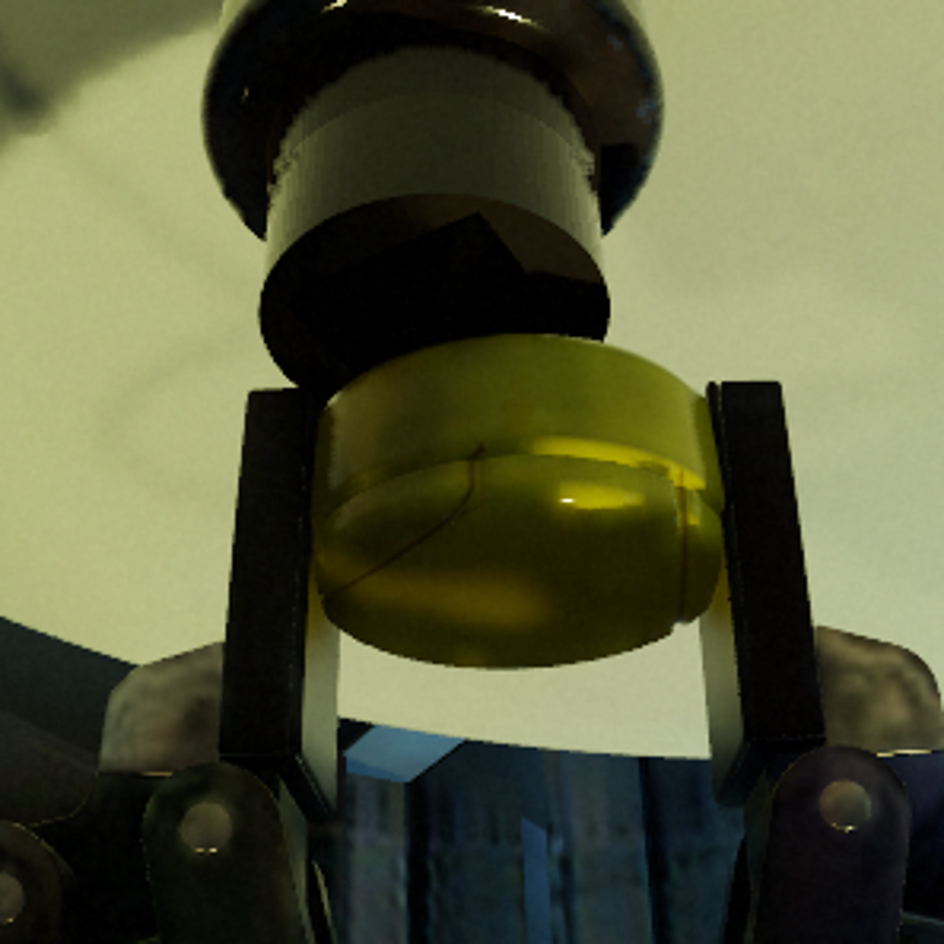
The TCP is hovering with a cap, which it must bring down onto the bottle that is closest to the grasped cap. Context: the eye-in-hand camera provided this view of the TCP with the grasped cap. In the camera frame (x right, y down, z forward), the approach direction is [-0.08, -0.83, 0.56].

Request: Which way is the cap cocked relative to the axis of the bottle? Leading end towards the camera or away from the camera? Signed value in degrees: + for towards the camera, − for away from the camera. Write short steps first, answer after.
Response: Leading end at (514, 451)
10 mm back along its center line: (518, 541)
If it were straight, that would be at (518, 536)
The difference has a component of 5.2 px away from the camera
At about 5.56 px/mm, that's 5.2 / 5.56 = 0.9 mm
Its tail end leans asin(0.9 / 10) = 5° that way, so its leading end points towards the camera
Final answer: 5

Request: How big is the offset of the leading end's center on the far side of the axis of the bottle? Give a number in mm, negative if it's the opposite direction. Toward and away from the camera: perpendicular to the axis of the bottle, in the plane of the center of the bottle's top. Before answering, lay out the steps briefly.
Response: Leading end at (514, 451), bottle at (434, 323)
Gap along the axis ≈ 4.9 mm
Pushed straight on, it lands at (512, 412)
Its miss has a component of 90.8 px away from the camera
Scale that way ≈ 6.51 px/mm
Offset = 90.8 / 6.51 = 13.9 mm
Final answer: 13.9
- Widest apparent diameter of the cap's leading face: 404 px
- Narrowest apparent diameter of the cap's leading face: 206 px
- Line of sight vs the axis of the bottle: 49°
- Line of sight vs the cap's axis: 60°
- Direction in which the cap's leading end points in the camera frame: [-0.07, -0.88, 0.48]
